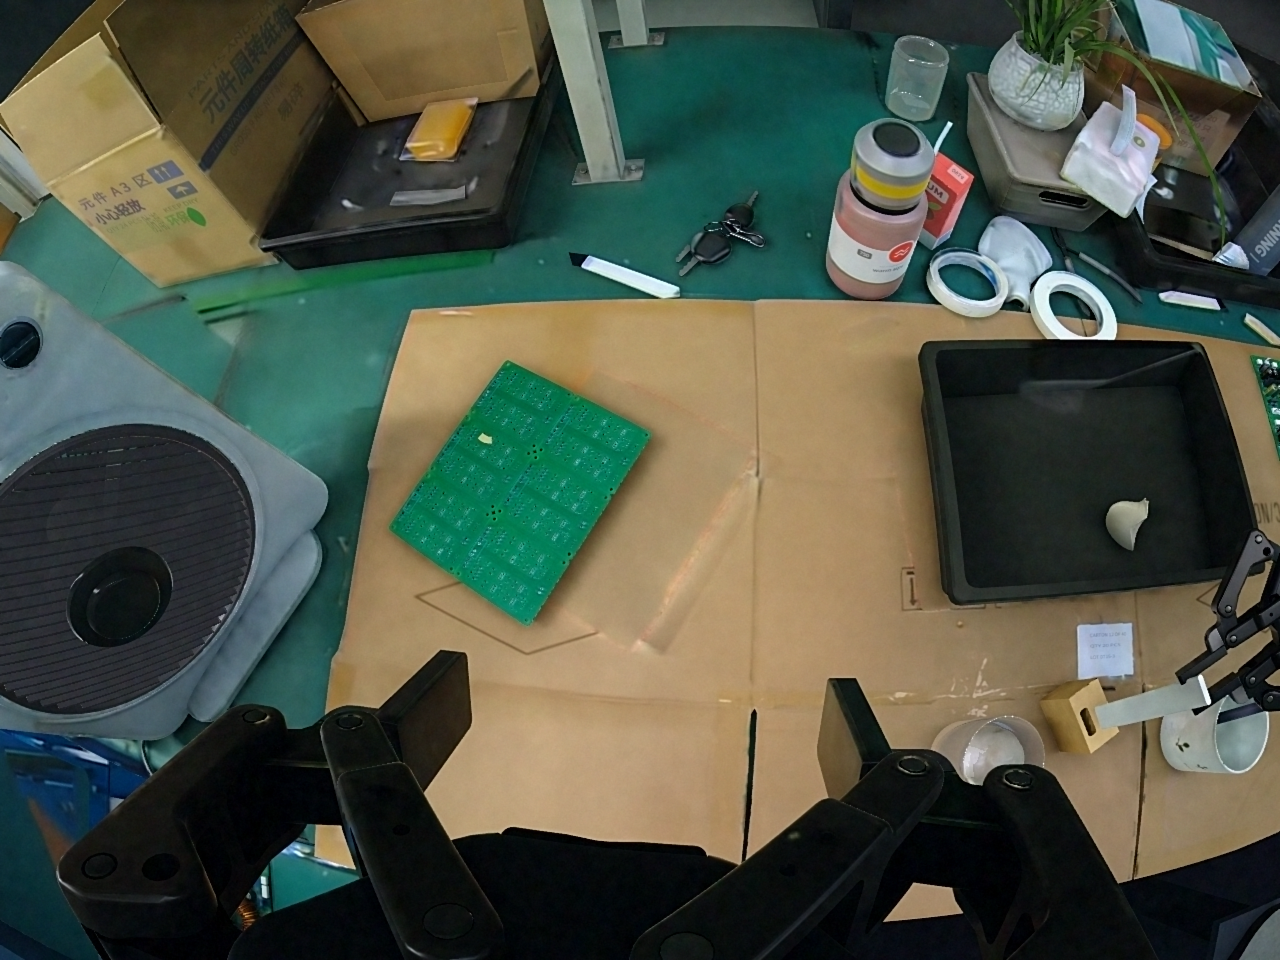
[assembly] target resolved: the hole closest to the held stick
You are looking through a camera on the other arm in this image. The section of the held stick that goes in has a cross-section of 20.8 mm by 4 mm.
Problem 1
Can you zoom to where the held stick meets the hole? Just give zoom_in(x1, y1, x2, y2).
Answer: zoom_in(1040, 660, 1160, 780)
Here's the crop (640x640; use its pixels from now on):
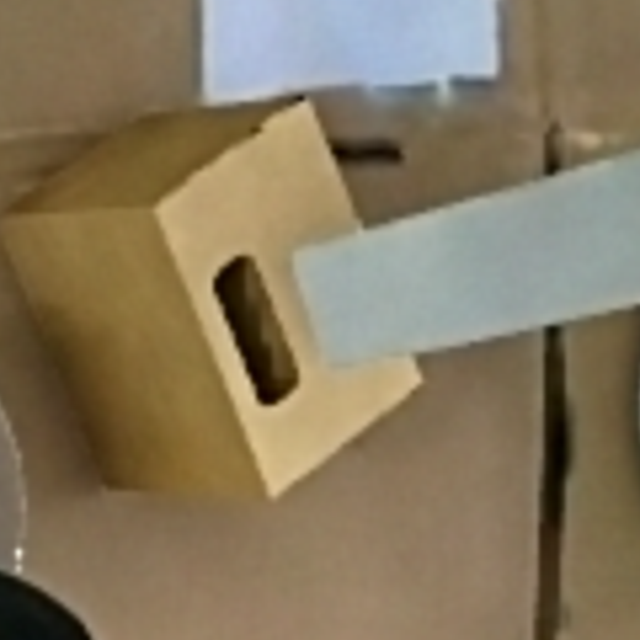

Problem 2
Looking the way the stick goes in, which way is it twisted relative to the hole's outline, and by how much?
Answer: Clockwise, 11°

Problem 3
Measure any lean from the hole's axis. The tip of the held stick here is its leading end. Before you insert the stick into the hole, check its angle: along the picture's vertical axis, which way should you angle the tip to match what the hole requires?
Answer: Up

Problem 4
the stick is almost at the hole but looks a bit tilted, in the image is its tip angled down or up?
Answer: its tip is angled down.

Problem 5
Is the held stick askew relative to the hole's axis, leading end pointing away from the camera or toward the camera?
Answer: away

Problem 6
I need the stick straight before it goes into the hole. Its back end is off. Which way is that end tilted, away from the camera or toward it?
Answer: Toward the camera.
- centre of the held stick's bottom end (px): (316, 309)
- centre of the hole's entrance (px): (256, 330)
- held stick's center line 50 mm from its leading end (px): (474, 267)
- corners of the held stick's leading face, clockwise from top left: (289, 253), (309, 244), (344, 364), (324, 374)
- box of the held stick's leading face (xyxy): [289, 244, 344, 374]
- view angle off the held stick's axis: 29°
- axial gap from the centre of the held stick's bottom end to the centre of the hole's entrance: 21.4 mm
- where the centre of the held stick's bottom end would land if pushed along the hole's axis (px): (246, 311)
